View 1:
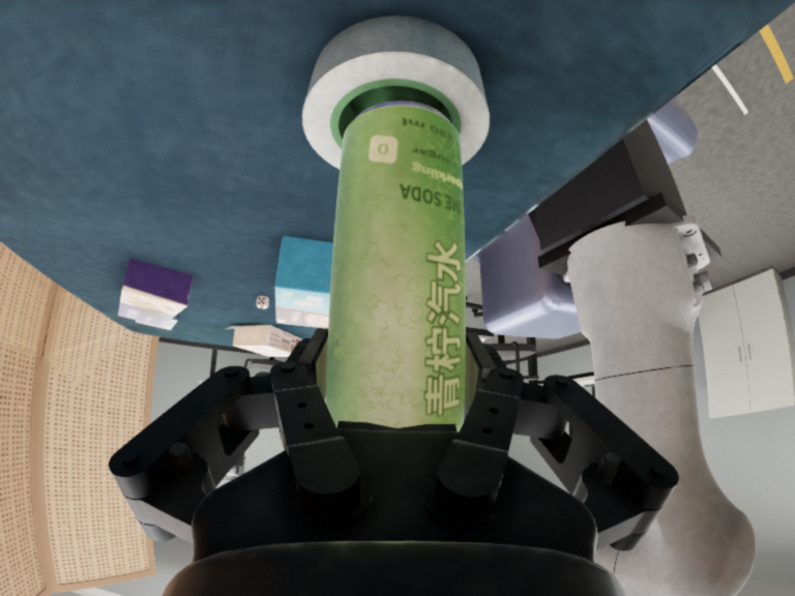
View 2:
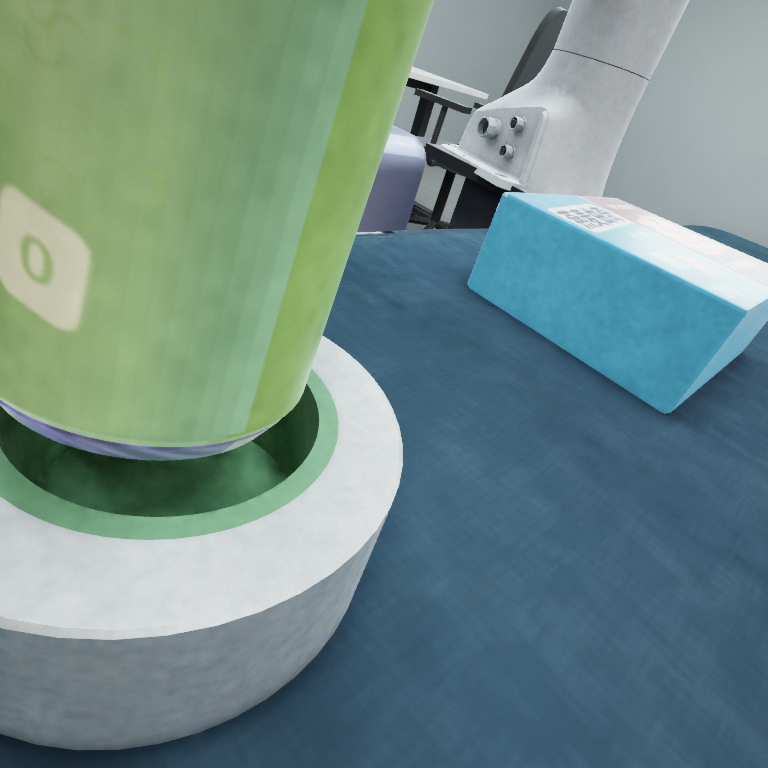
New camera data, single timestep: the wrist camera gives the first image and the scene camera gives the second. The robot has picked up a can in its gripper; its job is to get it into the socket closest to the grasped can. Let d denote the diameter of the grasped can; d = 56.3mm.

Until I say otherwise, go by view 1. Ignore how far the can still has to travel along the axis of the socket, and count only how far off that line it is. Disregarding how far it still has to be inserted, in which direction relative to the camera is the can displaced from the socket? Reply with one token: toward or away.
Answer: toward
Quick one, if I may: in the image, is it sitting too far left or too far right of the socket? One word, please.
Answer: right
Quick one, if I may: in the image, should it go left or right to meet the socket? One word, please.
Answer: left
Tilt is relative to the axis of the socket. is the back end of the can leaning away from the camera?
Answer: yes
